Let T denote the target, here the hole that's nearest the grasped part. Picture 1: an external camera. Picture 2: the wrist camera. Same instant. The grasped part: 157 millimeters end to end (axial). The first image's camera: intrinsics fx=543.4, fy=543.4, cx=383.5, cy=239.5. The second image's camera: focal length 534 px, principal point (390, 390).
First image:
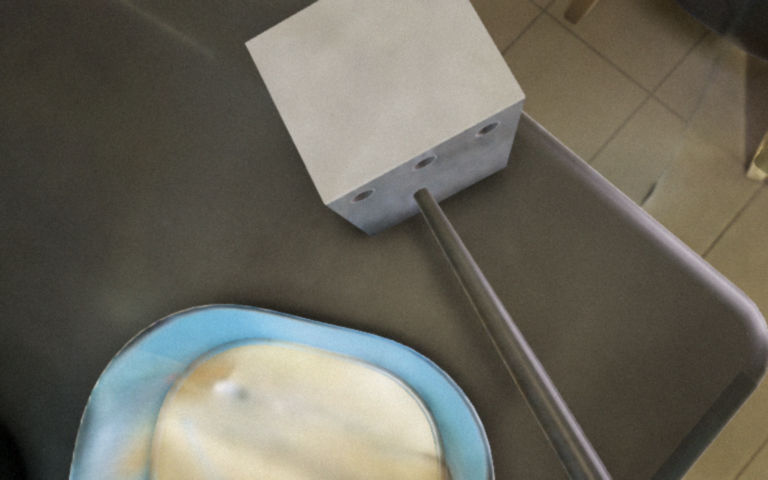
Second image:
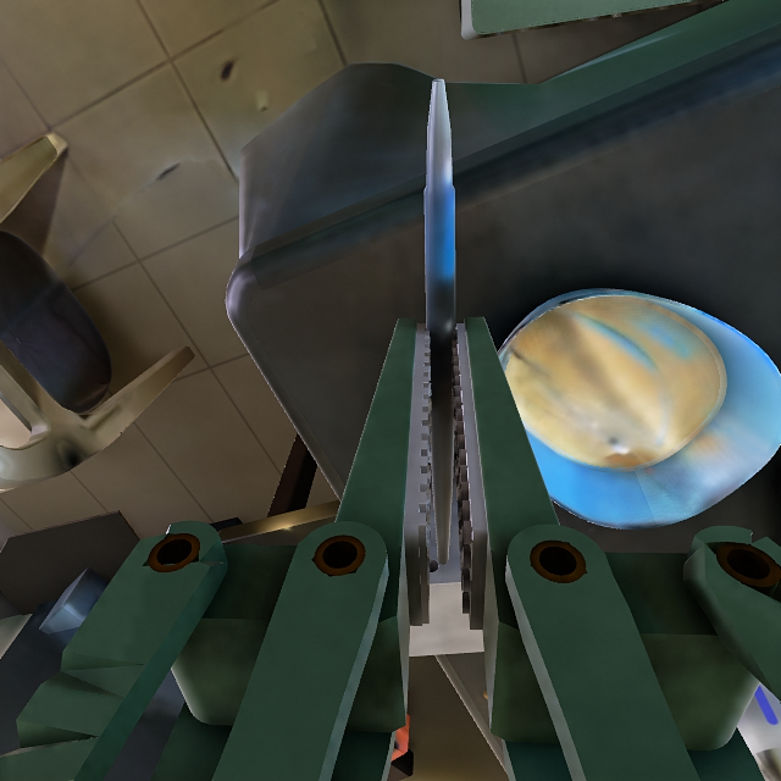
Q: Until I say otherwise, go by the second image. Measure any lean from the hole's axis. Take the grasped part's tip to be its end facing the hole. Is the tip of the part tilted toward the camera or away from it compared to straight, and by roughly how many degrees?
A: Away from the camera, 10°
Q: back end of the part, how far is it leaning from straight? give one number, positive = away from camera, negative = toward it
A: -10°
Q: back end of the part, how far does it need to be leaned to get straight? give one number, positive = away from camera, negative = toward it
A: +10°
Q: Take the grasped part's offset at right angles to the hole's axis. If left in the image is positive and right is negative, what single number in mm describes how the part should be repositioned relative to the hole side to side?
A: +4 mm
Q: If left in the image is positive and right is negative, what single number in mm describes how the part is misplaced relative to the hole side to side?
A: -4 mm
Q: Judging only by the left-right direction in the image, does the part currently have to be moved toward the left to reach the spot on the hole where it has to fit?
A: Yes
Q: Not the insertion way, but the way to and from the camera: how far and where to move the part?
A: 2 mm farther from the camera
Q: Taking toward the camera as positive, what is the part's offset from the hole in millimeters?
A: 2 mm
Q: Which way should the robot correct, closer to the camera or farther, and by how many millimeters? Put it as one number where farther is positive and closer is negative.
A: +2 mm
